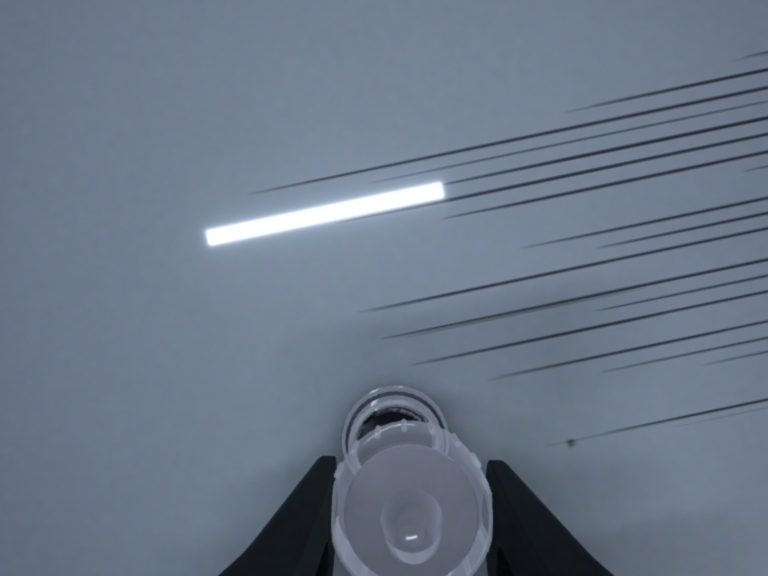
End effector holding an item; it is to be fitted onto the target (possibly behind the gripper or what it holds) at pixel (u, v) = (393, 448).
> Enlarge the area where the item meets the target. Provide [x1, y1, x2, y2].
[280, 306, 550, 576]
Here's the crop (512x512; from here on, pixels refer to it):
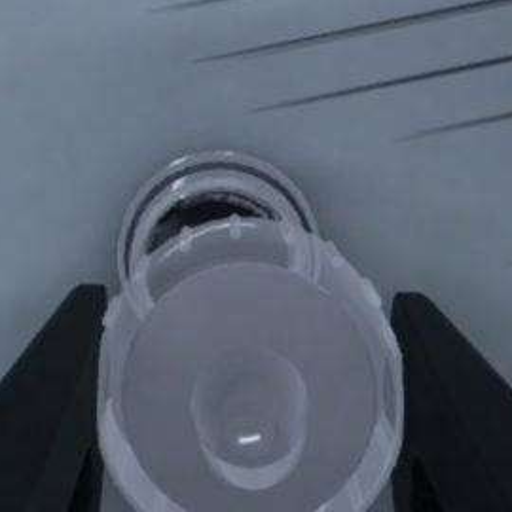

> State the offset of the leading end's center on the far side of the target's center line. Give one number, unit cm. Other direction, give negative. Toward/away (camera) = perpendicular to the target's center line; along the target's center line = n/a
-0.15

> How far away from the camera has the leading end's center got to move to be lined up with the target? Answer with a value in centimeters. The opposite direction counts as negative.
0.15

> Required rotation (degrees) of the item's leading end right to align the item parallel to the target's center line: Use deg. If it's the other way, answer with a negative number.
-1

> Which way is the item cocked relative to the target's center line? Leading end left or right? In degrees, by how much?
Right, 1°

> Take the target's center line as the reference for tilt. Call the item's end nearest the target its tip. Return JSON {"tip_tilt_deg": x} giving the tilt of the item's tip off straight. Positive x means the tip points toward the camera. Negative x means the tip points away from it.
{"tip_tilt_deg": -6}

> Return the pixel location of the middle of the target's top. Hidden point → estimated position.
(215, 270)

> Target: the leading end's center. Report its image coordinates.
(245, 362)

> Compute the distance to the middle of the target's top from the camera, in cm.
15.0 cm

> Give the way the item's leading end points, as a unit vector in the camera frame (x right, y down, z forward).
[0.02, 0.07, 1.00]

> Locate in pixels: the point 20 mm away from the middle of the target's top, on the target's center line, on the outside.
(219, 323)

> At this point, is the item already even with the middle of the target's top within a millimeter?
No

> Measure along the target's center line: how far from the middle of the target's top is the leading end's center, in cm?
3.55 cm

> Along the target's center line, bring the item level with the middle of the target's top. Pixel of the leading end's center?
(232, 257)
